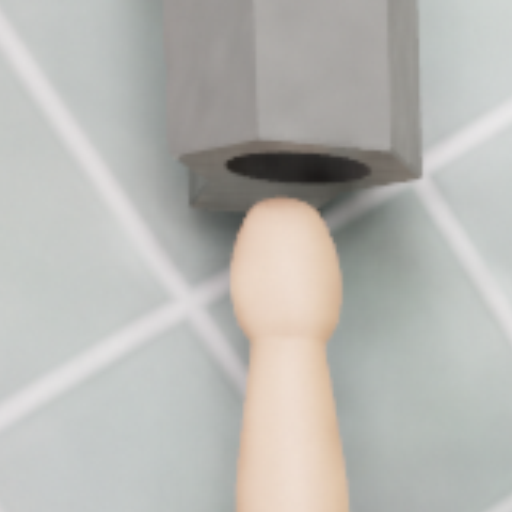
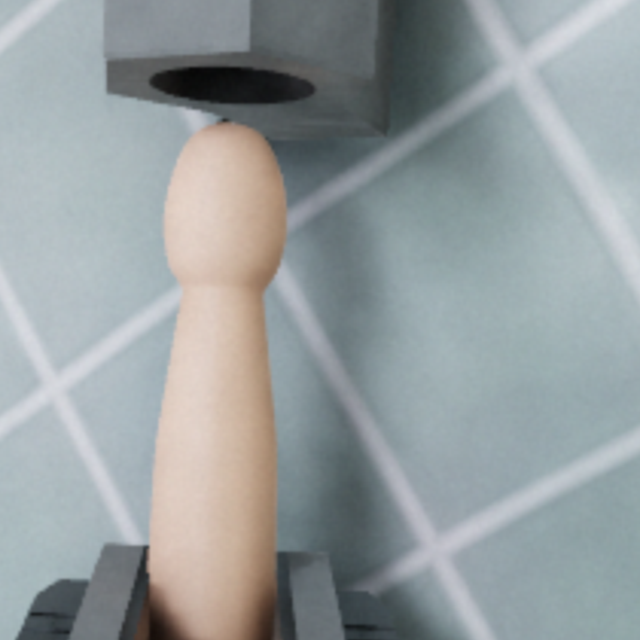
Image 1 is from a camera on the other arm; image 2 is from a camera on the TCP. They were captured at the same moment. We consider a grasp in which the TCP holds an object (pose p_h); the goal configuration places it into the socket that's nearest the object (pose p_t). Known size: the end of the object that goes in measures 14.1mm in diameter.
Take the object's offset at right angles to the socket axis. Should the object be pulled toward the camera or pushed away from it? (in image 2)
pulled
